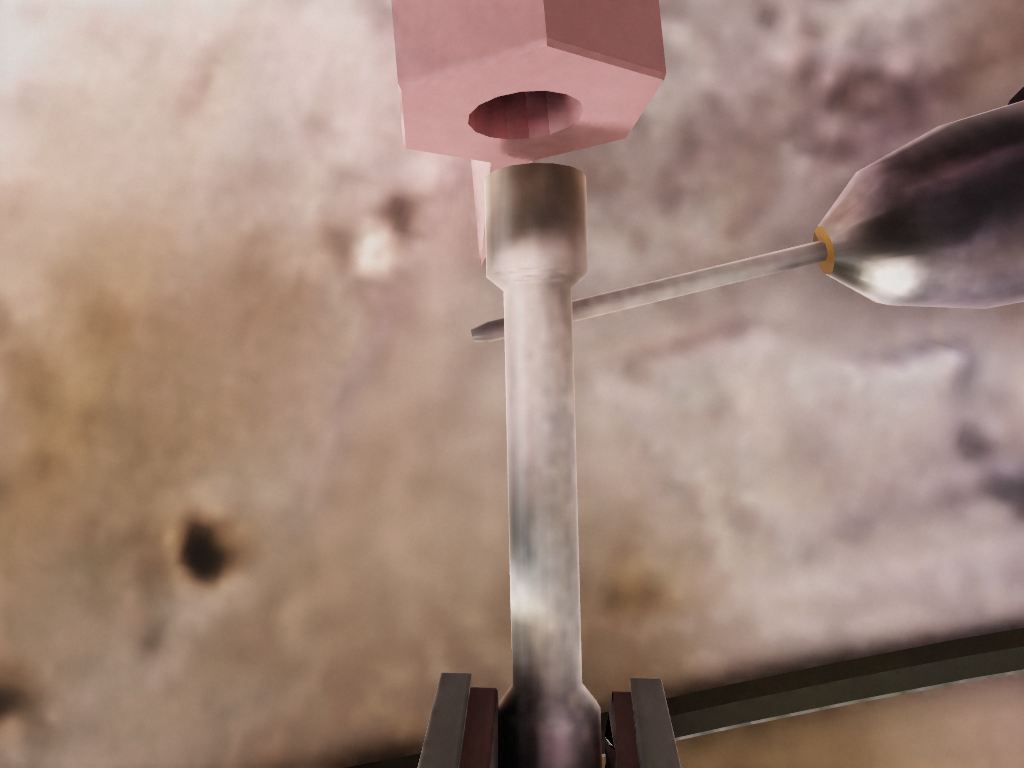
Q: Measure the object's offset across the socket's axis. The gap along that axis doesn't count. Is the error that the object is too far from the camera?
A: Yes
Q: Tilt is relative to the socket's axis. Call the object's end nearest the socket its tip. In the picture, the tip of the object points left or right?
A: right
